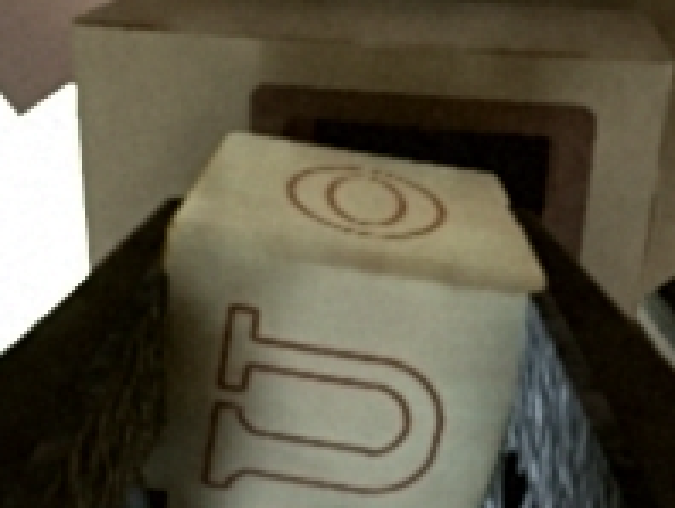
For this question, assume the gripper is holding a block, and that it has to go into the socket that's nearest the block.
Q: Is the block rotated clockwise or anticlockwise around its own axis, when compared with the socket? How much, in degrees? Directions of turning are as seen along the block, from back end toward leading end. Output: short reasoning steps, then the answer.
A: Across its leading end, its midline runs from (207, 253) to (473, 297)
Matched to the socket, that would run from (206, 269) to (475, 281)
So it's rolled about 8° clockwise
Final answer: Clockwise, 8°

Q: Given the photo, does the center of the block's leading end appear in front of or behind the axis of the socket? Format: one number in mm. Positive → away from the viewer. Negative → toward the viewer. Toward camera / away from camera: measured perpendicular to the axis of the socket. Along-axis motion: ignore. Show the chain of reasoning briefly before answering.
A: Leading end at (340, 277), socket at (412, 253)
Gap along the axis ≈ 7.2 mm
Pushed straight in, it lands at (352, 249)
Its miss has a component of 14.9 px away from the viewer
Scale that way ≈ 7.42 px/mm
Offset = 14.9 / 7.42 = 2.0 mm
Final answer: 2.0

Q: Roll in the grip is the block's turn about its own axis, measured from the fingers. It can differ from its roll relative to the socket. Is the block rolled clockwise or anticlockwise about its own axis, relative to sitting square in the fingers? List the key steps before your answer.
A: Across its leading end, its midline runs from (207, 253) to (473, 297)
Square in the fingers, that would run from (206, 269) to (475, 282)
So it's rolled about 7° clockwise
Final answer: Clockwise

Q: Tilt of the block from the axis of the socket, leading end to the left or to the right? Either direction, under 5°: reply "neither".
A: Left

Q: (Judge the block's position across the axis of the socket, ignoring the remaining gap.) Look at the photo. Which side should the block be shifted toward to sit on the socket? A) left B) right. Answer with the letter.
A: B

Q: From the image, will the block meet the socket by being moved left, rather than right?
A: No

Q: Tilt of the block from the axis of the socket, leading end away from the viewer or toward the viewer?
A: Away

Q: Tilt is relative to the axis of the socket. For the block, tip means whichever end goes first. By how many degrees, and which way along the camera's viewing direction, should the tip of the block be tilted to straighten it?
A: 8° toward the camera

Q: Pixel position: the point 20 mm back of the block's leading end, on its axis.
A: (333, 361)

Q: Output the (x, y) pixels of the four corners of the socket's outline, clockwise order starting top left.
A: (281, 116), (560, 136), (531, 375), (280, 348)

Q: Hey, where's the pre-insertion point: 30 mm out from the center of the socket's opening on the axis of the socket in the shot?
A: (368, 402)

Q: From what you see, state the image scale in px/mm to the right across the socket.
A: 8.5

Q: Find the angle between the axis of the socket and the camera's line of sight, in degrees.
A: 28°

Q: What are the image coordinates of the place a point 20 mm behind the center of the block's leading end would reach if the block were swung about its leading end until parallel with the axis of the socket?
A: (298, 377)
